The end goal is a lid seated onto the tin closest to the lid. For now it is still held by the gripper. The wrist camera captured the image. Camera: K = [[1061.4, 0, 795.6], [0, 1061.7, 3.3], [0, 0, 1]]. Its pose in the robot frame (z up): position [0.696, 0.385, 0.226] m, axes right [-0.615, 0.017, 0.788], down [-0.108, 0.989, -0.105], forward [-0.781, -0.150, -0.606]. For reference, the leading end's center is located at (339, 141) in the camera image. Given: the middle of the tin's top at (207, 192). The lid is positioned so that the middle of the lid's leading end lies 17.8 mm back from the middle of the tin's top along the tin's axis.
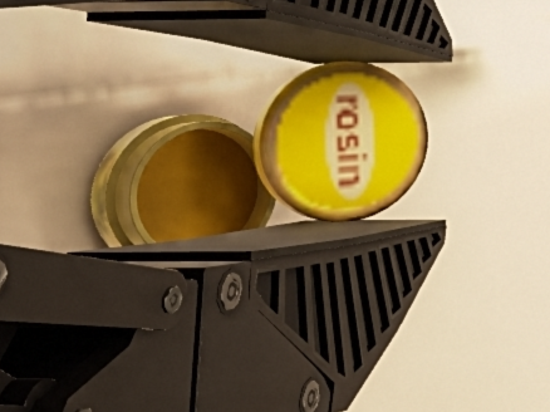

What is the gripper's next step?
Tilt the lid's tail end 17° further from the camera, pivoting on its leading end. Shift the lid 9.0 mm toward the bottom of the picture and 16.0 mm nearer to the camera. Then guide it straight on.
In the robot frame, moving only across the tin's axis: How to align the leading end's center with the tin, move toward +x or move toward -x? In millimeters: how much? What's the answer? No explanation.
+x, 15.9 mm
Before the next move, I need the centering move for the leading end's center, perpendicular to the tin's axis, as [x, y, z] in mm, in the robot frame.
[15.9, 9.2, 0.0]
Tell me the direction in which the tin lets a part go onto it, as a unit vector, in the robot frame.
[0.00, 0.00, -1.00]
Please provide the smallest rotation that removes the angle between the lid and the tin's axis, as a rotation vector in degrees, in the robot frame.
[1, -17, 0]
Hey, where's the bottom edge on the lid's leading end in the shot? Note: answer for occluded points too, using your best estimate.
(336, 220)
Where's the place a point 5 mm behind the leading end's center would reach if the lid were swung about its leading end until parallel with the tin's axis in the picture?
(353, 140)
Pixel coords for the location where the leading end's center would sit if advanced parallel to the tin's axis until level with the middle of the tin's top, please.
(292, 143)
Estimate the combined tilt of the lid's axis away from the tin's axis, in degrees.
17°
